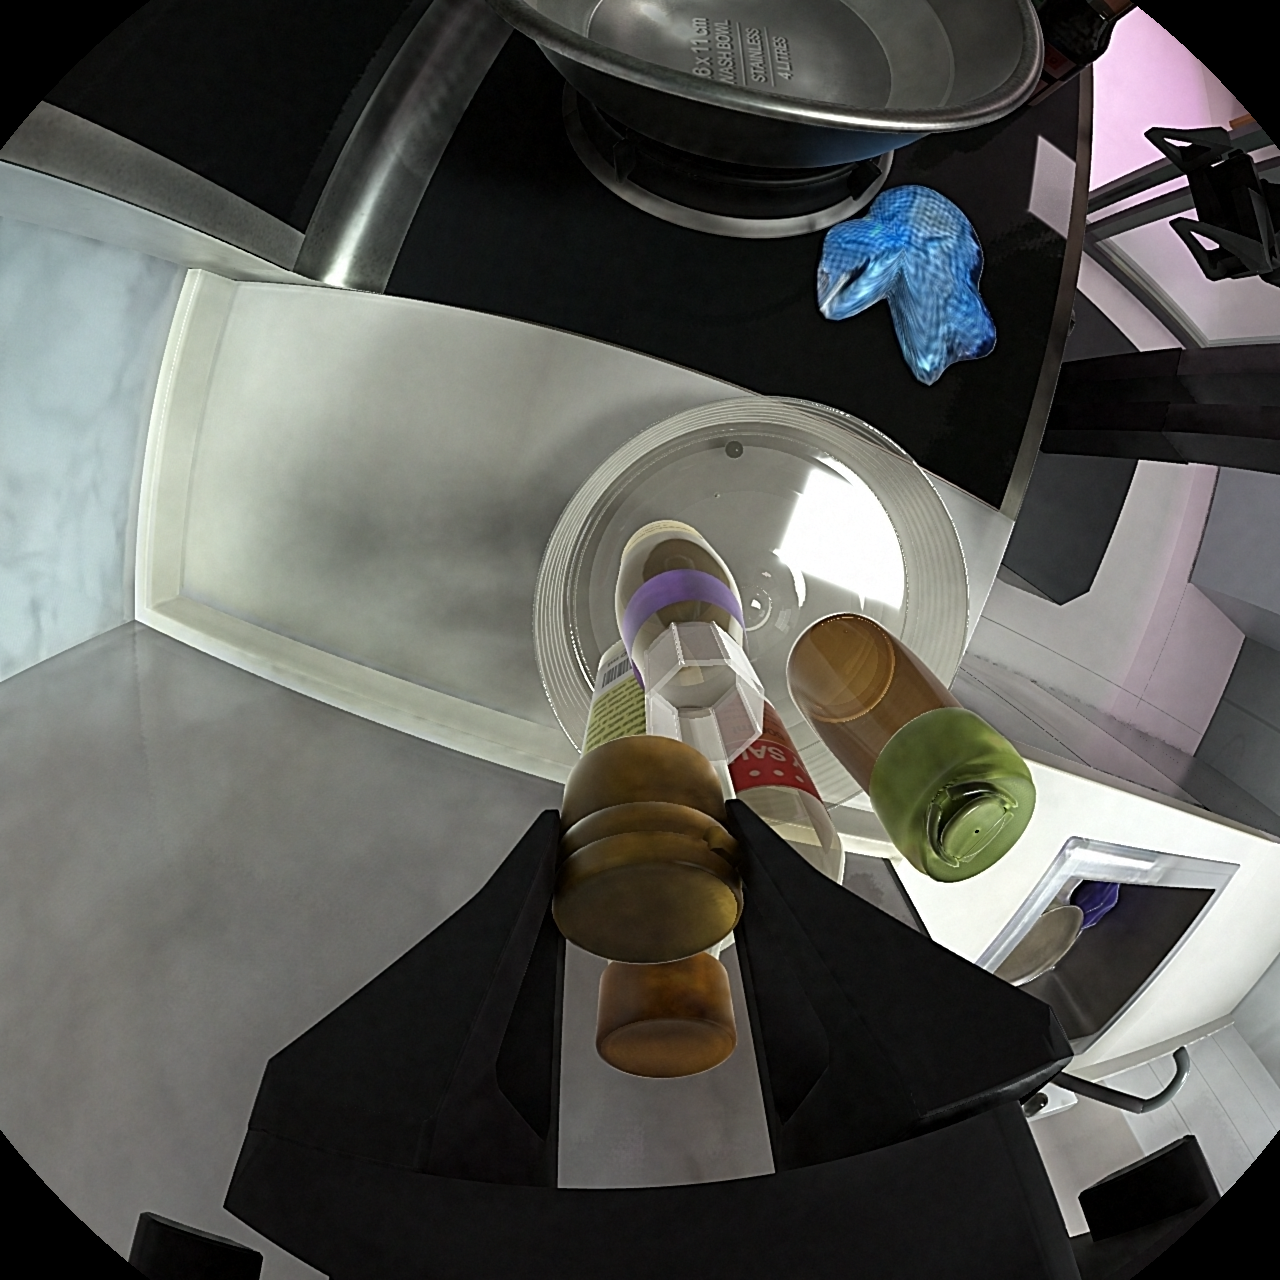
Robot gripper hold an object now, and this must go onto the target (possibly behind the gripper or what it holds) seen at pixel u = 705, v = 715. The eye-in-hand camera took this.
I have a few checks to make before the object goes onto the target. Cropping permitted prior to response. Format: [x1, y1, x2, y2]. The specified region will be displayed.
[340, 580, 790, 1030]
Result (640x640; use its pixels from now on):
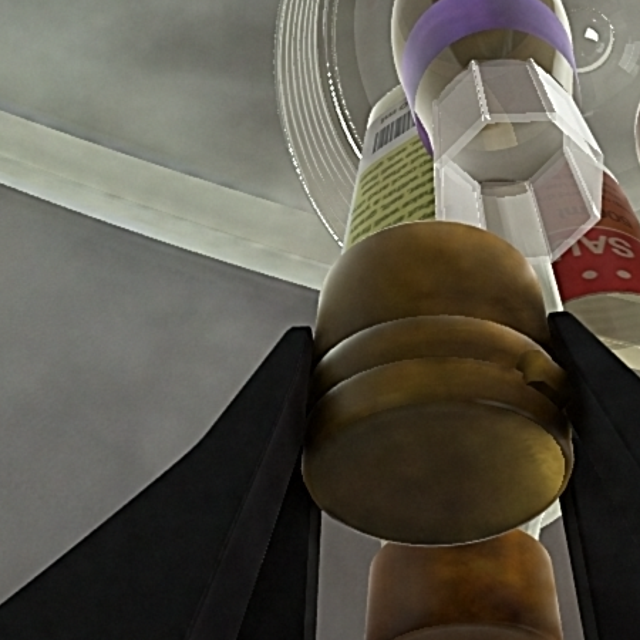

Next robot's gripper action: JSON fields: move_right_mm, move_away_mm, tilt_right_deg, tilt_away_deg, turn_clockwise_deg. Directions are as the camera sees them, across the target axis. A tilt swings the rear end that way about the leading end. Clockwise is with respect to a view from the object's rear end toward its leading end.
{"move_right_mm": 15.6, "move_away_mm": -12.7, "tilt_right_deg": -1, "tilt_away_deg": -8, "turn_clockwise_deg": 0}
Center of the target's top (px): (519, 192)
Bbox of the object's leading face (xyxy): [319, 217, 541, 381]
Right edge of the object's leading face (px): (541, 293)
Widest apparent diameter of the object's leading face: 221 px
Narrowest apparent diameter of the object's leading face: 164 px
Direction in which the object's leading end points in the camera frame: [-0.03, -0.43, 0.90]
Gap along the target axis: 10 mm
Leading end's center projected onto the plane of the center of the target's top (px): (430, 272)
